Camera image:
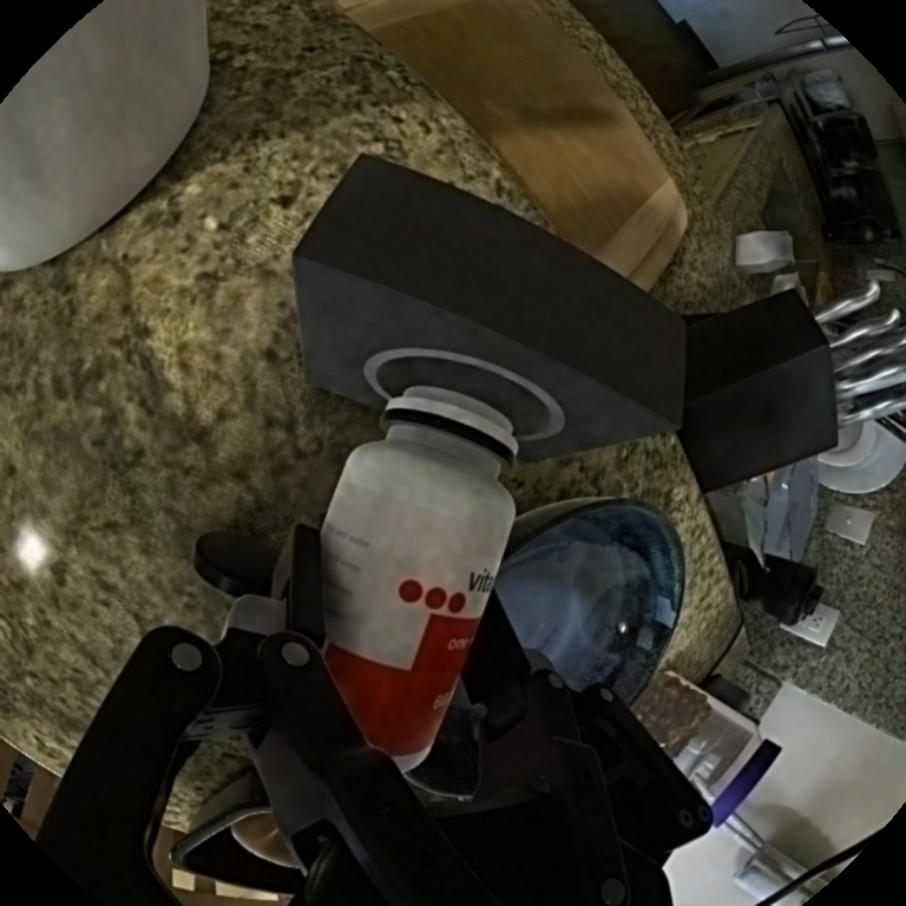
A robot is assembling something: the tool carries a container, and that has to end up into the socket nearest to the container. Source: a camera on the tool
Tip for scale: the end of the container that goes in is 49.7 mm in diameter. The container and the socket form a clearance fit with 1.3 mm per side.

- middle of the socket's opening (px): (462, 402)
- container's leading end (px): (457, 413)
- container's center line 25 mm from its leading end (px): (429, 493)
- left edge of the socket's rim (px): (376, 378)
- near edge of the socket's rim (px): (473, 365)
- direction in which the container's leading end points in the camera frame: [0.32, -0.93, 0.20]
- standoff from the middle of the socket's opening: 0.22 cm
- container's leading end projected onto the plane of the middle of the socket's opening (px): (459, 406)
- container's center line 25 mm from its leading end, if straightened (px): (434, 494)
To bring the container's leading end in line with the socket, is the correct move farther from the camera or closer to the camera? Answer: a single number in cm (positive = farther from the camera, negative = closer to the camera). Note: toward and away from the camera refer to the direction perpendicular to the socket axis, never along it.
-0.39
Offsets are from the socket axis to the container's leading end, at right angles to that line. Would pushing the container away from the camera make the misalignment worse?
Yes
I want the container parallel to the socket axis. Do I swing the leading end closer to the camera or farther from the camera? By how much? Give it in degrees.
1.0° farther
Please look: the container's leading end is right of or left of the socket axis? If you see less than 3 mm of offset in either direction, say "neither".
neither
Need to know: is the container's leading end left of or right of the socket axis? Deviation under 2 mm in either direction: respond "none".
none
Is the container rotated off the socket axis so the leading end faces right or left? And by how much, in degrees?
3.1° right
